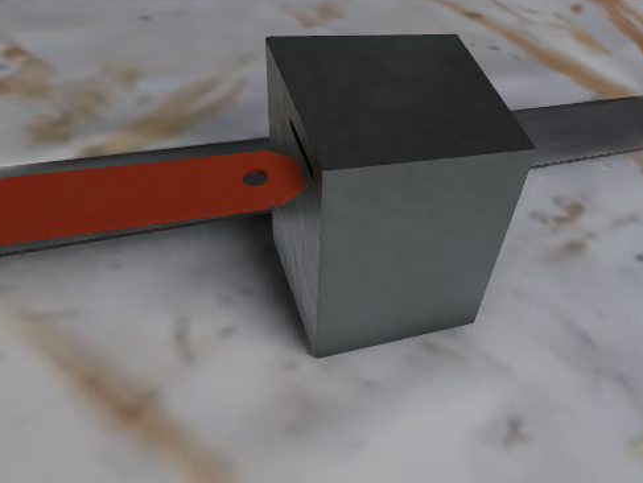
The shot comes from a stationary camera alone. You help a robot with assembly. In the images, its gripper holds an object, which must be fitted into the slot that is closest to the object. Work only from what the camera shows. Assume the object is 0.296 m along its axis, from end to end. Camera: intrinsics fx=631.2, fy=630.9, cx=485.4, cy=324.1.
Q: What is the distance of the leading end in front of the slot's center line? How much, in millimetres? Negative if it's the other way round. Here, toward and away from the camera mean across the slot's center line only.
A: 4

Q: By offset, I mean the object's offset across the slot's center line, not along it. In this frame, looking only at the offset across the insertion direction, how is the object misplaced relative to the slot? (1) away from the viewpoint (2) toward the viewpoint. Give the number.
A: 2

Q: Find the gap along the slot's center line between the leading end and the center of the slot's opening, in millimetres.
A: 2 mm

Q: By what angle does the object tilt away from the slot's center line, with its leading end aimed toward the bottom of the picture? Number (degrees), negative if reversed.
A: -1

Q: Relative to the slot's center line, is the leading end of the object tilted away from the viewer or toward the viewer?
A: toward

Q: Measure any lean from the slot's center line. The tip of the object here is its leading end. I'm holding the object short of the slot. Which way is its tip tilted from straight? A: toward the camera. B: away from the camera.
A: A

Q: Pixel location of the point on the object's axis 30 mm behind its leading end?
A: (89, 198)

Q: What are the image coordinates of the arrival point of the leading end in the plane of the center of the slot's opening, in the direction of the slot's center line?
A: (310, 172)

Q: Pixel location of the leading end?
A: (300, 173)

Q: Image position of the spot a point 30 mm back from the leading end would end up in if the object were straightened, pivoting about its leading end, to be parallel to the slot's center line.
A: (86, 196)

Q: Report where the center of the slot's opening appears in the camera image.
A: (301, 148)

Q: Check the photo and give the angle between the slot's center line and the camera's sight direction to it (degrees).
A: 78°

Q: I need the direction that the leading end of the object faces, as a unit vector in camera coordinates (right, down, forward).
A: [0.92, -0.20, 0.34]
